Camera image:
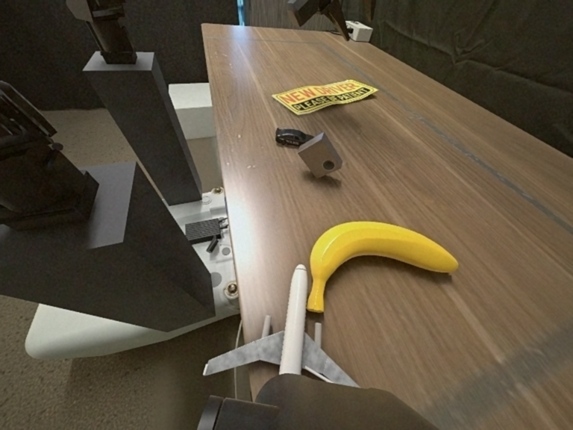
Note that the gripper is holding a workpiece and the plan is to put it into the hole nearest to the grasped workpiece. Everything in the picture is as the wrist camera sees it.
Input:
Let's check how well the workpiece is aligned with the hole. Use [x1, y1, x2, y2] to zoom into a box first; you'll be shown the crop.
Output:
[200, 140, 440, 380]
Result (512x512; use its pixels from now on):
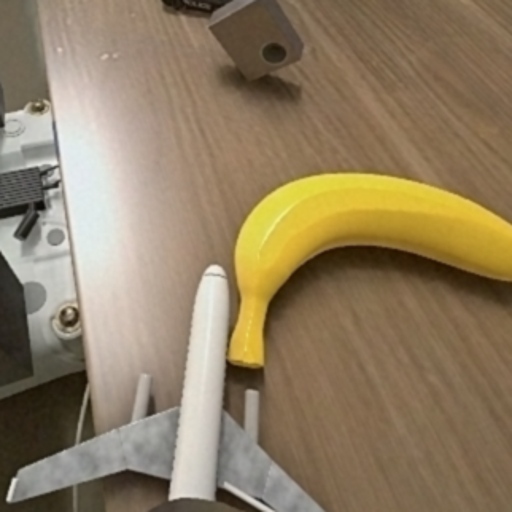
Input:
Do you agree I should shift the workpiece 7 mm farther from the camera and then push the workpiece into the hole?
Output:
No. That move goes the wrong way. Swing the workpiece's tail end 10° left and 4° closer to the camera, pivoting on its leading end. Shift the workpiece 7 mm closer to the camera. Then push it straight in.
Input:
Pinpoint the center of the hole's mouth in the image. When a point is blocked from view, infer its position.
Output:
(274, 53)
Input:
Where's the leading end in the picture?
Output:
(216, 264)
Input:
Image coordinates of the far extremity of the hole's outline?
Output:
(271, 63)
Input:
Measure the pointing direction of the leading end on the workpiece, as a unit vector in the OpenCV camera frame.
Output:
[0.14, -0.82, 0.55]
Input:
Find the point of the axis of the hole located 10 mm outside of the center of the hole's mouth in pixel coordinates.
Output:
(271, 62)
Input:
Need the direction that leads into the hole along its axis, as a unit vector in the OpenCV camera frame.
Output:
[0.30, -0.75, 0.59]
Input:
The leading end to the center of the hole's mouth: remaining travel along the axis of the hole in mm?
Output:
151 mm
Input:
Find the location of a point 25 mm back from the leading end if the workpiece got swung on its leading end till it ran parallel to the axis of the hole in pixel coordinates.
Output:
(201, 318)
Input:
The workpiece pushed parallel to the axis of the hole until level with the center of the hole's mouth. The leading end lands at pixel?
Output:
(272, 62)
